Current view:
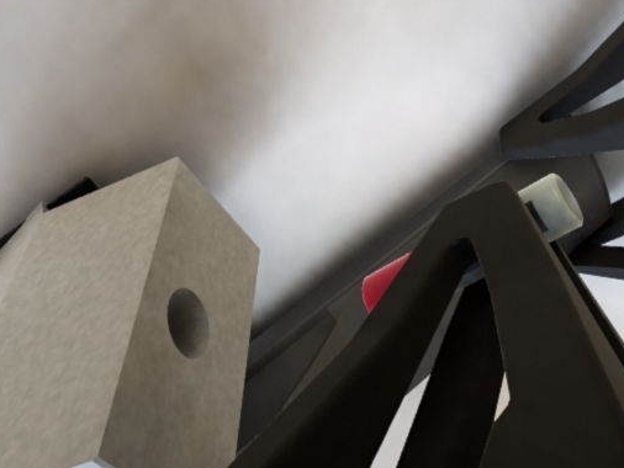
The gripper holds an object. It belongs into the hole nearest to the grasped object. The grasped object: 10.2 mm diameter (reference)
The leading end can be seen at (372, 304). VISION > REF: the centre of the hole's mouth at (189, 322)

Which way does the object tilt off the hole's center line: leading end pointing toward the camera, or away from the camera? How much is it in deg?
8° away
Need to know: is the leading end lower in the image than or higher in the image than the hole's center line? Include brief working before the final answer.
Leading end at (372, 304), hole at (189, 322)
Gap along the axis ≈ 34.9 mm
Pushed straight in, it lands at (218, 359)
Its miss has a component of 44.9 px down in the image
Scale that way ≈ 5.2 px/mm
Offset = 44.9 / 5.2 = 8.6 mm
Answer: lower
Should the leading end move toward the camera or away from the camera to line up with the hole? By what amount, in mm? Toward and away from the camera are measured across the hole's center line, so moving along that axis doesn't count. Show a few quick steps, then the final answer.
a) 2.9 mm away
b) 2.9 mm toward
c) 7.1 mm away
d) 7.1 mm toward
Leading end at (372, 304), hole at (189, 322)
Gap along the axis ≈ 34.9 mm
Pushed straight in, it lands at (218, 359)
Its miss has a component of 19.9 px away from the camera
Scale that way ≈ 2.81 px/mm
Offset = 19.9 / 2.81 = 7.1 mm
Answer: d
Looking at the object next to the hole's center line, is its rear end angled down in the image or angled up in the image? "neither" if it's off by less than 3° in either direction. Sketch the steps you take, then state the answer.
Leading end at (372, 304)
30 mm back along its center line: (501, 234)
If it were straight, that would be at (516, 253)
The difference has a component of 23.1 px up in the image
At about 5.63 px/mm, that's 23.1 / 5.63 = 4.1 mm
Its rear end leans asin(4.1 / 30) = 8° that way, so its leading end points down in the image
Answer: up
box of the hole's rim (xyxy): [167, 288, 209, 359]
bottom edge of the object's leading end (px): (383, 329)
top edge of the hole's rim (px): (180, 288)
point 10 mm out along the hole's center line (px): (232, 306)
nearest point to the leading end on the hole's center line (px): (346, 264)
